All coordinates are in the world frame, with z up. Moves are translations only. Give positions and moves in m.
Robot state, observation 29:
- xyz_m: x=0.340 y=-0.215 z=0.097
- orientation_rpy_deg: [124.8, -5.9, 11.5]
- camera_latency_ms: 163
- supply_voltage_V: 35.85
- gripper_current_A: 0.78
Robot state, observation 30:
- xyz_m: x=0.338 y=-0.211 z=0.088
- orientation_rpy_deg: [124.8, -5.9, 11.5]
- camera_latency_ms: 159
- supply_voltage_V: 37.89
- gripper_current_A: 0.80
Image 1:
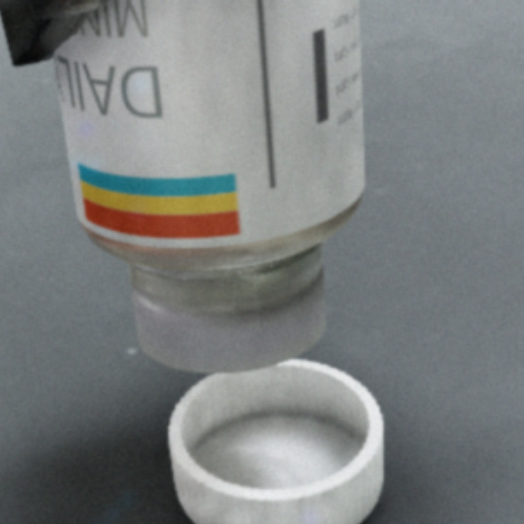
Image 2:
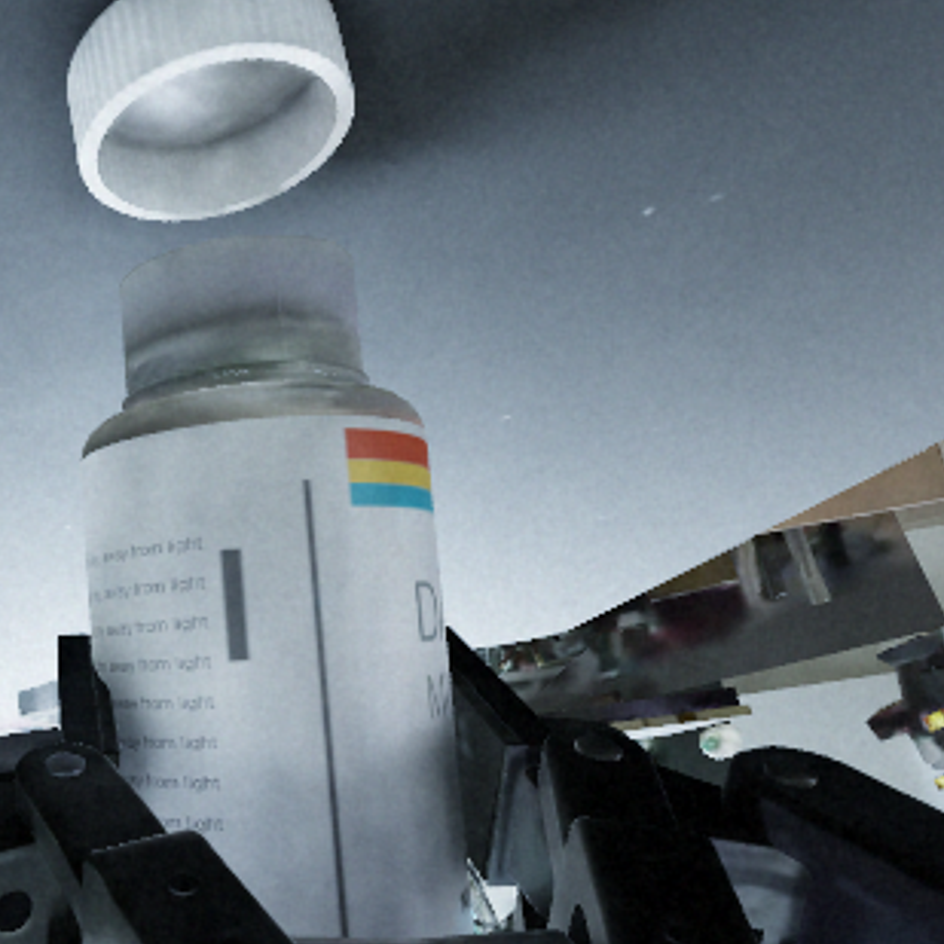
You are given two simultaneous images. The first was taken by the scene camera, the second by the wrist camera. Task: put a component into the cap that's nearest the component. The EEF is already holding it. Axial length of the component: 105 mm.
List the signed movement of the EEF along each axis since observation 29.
x=-0.002 y=0.004 z=-0.009
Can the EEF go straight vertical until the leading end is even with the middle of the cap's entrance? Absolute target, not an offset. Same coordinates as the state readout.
x=0.338 y=-0.211 z=0.072
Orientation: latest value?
[124.8, -5.9, 11.5]
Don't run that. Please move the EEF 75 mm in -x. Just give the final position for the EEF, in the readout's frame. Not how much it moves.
x=0.263 y=-0.211 z=0.088
